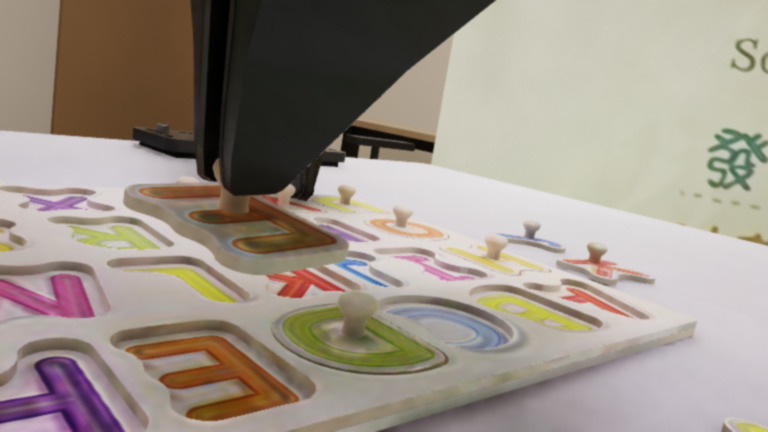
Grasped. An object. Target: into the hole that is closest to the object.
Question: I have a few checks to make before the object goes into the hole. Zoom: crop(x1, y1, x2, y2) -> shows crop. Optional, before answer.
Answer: crop(20, 22, 430, 432)
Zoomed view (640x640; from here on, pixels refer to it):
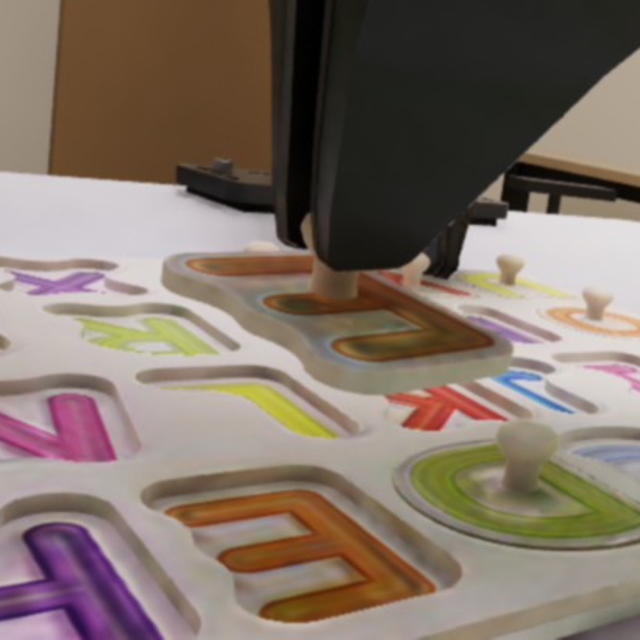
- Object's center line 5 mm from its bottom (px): (341, 288)

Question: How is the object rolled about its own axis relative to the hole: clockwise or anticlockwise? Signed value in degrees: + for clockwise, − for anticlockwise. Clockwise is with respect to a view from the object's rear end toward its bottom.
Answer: -9

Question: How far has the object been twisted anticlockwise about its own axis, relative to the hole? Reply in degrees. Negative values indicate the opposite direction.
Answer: 9
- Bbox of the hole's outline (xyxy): [142, 465, 462, 620]

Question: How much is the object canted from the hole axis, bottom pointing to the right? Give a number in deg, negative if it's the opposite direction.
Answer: -3

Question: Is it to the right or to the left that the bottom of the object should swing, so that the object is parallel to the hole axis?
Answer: Right

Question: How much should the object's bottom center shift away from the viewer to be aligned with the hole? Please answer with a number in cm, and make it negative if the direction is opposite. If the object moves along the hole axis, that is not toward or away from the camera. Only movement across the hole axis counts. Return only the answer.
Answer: 0.15

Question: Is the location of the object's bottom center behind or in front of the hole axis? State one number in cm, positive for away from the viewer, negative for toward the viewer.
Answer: -0.15

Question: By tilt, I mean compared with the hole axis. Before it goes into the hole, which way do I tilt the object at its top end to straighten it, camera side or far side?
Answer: Far side
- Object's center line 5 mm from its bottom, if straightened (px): (339, 287)
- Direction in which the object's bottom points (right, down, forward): [-0.23, 0.94, 0.25]

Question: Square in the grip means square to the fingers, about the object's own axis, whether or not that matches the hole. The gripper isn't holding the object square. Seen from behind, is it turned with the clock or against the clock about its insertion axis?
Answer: It's turned against the clock.

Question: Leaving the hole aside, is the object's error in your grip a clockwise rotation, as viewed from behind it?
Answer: No
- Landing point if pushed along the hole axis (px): (307, 534)
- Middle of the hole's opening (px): (298, 529)
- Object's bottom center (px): (335, 322)
